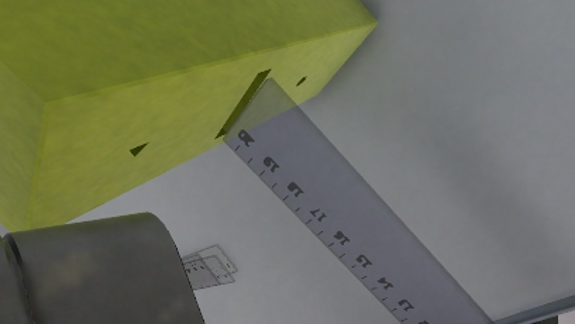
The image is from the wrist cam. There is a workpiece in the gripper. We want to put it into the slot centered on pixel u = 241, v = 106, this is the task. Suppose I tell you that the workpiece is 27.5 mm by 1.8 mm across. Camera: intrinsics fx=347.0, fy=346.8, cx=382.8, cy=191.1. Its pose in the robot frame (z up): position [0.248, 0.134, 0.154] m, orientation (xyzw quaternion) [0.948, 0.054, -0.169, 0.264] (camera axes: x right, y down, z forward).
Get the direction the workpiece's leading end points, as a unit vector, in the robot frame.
[-0.71, 0.71, 0.01]
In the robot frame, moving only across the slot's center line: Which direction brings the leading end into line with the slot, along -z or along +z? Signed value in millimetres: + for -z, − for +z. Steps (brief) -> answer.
Move right ≈ 0.1 mm, along [0.51, 0.53, -0.68]
Move to the far side ≈ 12.3 mm, along [-0.47, -0.49, -0.73]
z: 0.1 × -0.68 + 12.3 × -0.73 = -9.0 mm
Answer: 9.0
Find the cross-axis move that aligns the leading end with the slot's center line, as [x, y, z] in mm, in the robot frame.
[-5.8, -6.0, -9.0]
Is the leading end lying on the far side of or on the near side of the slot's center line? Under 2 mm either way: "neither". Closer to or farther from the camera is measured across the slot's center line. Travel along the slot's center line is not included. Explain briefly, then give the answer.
Leading end at (244, 110), slot at (241, 106)
Gap along the axis ≈ 4.8 mm
Pushed straight in, it lands at (231, 96)
Its miss has a component of 13.6 px to the near side
Scale that way ≈ 1.11 px/mm
Offset = 13.6 / 1.11 = 12.3 mm
Answer: Near side
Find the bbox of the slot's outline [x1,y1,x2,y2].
[213, 68, 272, 139]
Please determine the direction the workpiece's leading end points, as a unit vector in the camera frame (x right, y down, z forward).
[-0.66, -0.73, -0.17]
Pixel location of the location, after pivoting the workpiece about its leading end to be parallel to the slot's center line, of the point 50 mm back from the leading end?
(367, 239)
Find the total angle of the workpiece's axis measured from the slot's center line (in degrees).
1°
